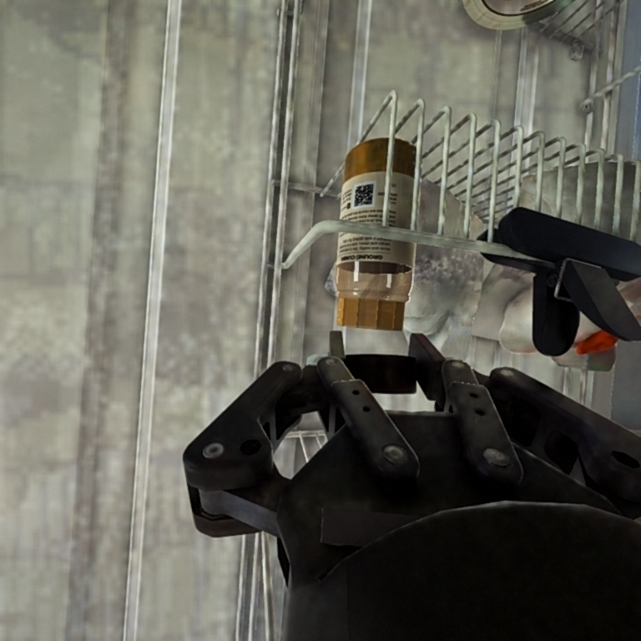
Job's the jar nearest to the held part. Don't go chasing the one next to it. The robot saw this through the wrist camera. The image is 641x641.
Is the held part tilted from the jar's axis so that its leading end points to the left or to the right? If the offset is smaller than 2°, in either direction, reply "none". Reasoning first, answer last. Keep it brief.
Leading end at (376, 357)
10 mm back along its center line: (376, 375)
If it were straight, that would be at (374, 374)
The difference has a component of 1.4 px to the right
At about 1.75 px/mm, that's 1.4 / 1.75 = 0.8 mm
Its tail end leans asin(0.8 / 10) = 5° that way, so its leading end points to the left
=> Left

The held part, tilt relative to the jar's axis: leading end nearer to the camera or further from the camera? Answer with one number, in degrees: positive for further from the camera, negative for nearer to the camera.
13

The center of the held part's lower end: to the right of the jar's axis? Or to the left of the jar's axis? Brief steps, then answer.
Leading end at (376, 357), jar at (369, 327)
Gap along the axis ≈ 17.3 mm
Pushed straight on, it lands at (378, 328)
Its miss has a component of 9.1 px to the right
Scale that way ≈ 1.73 px/mm
Offset = 9.1 / 1.73 = 5.3 mm
=> Right

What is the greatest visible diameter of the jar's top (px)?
66

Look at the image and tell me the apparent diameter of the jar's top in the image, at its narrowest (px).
2

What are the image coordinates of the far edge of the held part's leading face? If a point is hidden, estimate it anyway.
(376, 360)

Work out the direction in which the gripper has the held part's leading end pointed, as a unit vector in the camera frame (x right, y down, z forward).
[0.04, -0.98, 0.21]

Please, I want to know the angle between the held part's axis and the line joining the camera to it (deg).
85
